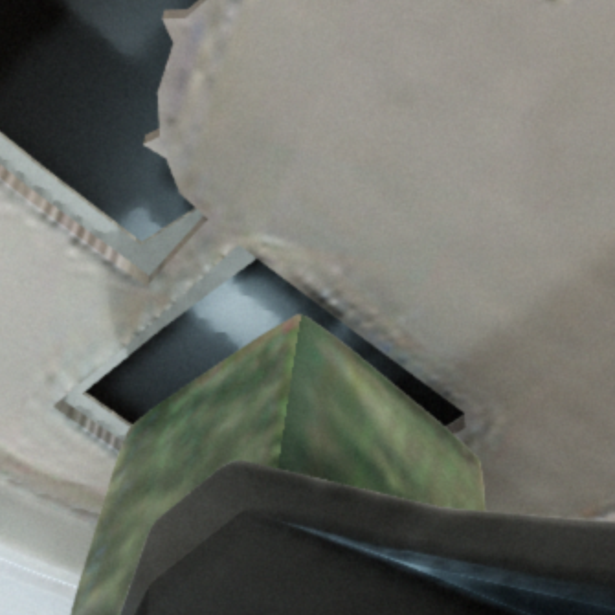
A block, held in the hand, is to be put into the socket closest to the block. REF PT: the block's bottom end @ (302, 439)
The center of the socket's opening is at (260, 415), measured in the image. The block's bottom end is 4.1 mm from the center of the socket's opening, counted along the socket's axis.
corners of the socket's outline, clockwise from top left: (49, 410), (240, 244), (476, 420), (276, 552)
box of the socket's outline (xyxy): [49, 244, 476, 552]
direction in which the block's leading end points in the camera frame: [0.12, -0.60, 0.79]
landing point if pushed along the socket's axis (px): (303, 412)
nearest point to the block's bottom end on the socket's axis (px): (258, 442)

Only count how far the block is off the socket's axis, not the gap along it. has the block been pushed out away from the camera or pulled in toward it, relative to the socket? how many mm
pulled in toward the camera, 0.9 mm

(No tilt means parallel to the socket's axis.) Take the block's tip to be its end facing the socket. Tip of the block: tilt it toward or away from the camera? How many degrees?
Away, 2.0°

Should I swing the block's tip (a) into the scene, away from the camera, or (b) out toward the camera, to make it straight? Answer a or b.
a

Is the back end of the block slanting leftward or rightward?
It slants leftward.

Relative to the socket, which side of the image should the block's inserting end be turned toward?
Left

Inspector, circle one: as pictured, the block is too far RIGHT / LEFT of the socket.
Right

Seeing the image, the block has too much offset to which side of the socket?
The right

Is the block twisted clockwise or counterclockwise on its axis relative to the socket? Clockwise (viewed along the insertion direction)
clockwise

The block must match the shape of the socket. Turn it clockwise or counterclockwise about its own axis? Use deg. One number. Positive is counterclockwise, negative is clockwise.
2.1
